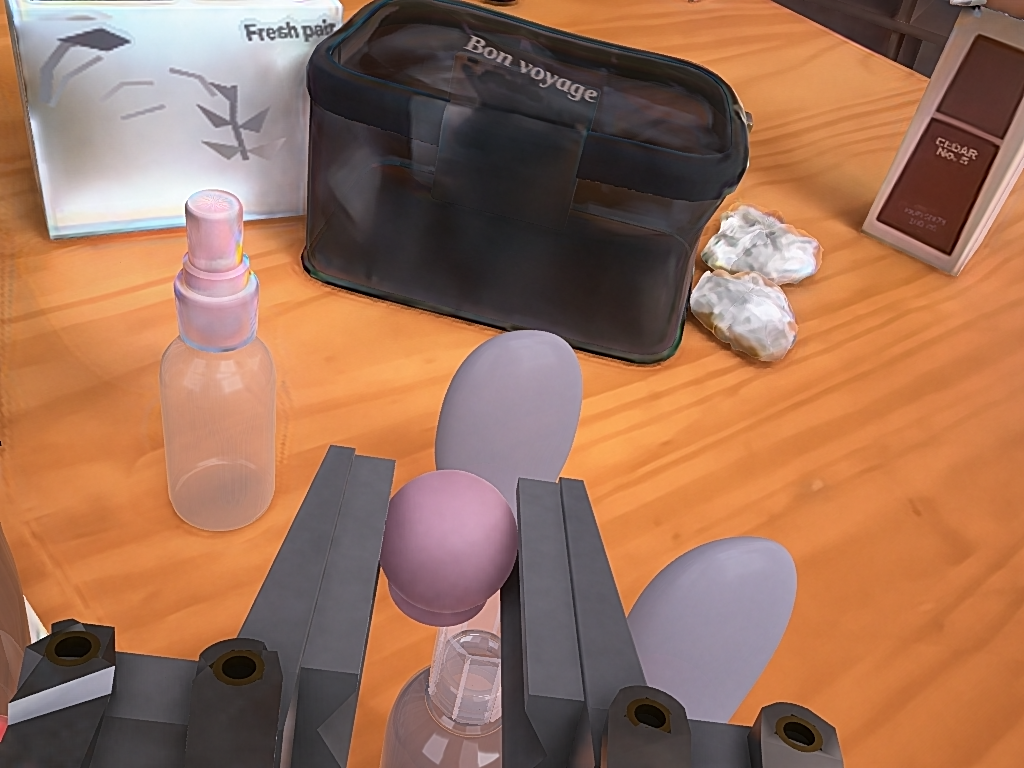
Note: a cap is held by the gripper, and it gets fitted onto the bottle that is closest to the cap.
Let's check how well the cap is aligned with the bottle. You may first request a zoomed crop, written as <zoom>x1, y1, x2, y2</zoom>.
<zoom>320, 420, 620, 720</zoom>
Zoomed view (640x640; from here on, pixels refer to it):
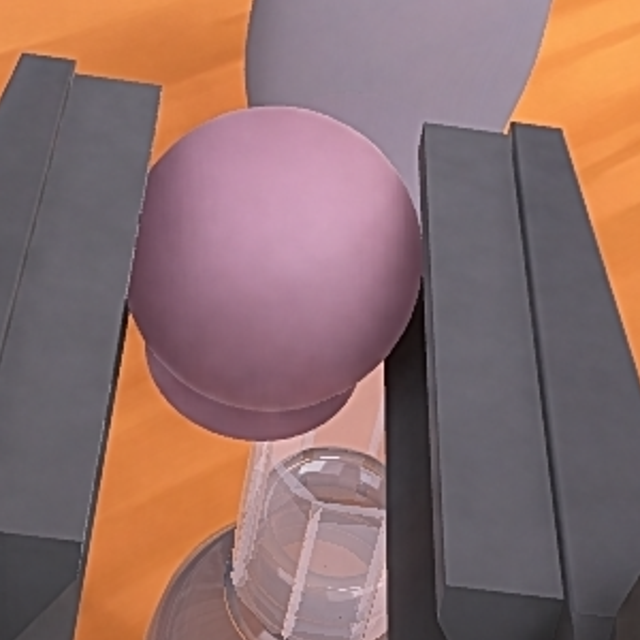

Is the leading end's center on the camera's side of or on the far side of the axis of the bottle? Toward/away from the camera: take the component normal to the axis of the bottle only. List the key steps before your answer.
Leading end at (253, 350), bottle at (357, 433)
Gap along the axis ≈ 4.6 mm
Pushed straight on, it lands at (247, 382)
Its miss has a component of 27.2 px away from the camera
Scale that way ≈ 9.22 px/mm
Offset = 27.2 / 9.22 = 3.0 mm
Answer: Far side

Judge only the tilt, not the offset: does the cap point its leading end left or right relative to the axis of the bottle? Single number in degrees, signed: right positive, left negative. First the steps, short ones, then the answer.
Leading end at (253, 350)
20 mm back along its center line: (283, 202)
If it were straight, that would be at (282, 200)
The difference has a component of 2.2 px right
At about 12.16 px/mm, that's 2.2 / 12.16 = 0.2 mm
Its tail end leans asin(0.2 / 20) = 1° that way, so its leading end points left
Answer: -1

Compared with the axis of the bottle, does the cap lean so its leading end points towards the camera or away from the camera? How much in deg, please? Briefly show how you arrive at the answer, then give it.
If it were straight, the cap would be seen about 38° from end-on
It's seen about 37° from end-on
Its tail end leans 38 - 37 = 1° towards the camera, so its leading end points away from the camera
Answer: Away, 1°

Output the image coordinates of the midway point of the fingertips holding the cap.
(275, 215)

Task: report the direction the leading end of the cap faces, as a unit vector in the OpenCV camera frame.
[-0.17, 0.74, 0.65]

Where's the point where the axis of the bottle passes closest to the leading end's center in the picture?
(364, 402)
